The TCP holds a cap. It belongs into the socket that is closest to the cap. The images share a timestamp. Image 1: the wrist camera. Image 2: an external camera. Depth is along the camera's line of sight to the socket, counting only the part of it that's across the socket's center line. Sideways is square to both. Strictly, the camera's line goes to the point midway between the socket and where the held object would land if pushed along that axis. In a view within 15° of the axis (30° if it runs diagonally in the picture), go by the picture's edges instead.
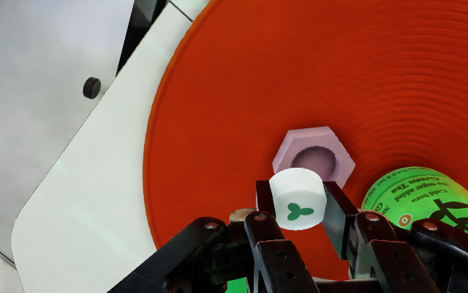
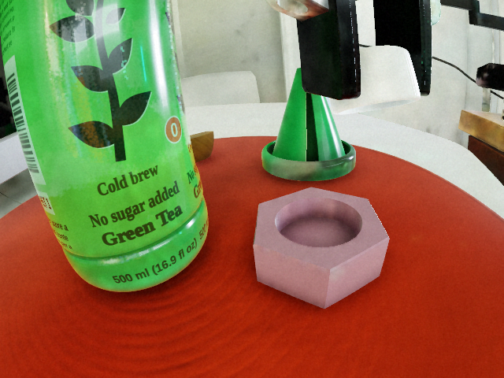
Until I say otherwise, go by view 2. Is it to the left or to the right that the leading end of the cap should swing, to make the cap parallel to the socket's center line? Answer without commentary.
Left
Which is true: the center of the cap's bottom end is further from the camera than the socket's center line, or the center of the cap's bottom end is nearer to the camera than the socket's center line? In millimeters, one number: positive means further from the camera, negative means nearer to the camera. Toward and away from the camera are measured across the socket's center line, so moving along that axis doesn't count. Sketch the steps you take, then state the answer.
View 2: leading end at x=377, y=107, socket at x=318, y=219
View 1: leading end at x=294, y=188, socket at x=314, y=169
Let g be the gap along the axis, d the offset away from view 2's camera, and s the offset to the right in view 2
s ≈ 18.1 mm
In view 2 it looks 36.3 mm out along the axis: 0.83 g + 0.55 d - 0.06 s = 36.3
In view 1 it looks -14.4 mm across the axis (right is positive): -0.93 d - 0.37 s = -14.4
Solving: g = 39.6 mm, d = 8.3 mm
So: 8.3
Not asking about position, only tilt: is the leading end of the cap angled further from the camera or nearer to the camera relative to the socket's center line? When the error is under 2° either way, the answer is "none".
Nearer
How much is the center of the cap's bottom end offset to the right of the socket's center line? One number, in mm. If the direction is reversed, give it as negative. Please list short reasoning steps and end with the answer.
Leading end at x=377, y=107, socket at x=318, y=219
Gap along the axis ≈ 39.5 mm
Pushed straight in, it lands at x=367, y=211
Its miss has a component of 47.8 px to the right
Scale that way ≈ 2.64 px/mm
Offset = 47.8 / 2.64 = 18.1 mm
So: 18.1
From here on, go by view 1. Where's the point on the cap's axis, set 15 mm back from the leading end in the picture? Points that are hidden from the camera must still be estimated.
x=298, y=209
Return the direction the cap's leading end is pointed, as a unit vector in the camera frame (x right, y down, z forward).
[0.01, -0.60, 0.80]
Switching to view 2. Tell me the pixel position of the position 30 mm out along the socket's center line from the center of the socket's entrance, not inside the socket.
x=320, y=138
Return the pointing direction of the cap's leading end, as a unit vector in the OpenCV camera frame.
[0.21, 0.97, 0.14]
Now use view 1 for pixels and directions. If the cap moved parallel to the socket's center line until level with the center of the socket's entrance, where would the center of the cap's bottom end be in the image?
x=285, y=162
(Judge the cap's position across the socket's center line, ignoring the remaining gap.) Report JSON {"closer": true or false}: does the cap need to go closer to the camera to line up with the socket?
{"closer": false}
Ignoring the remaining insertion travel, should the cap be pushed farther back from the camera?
Yes.
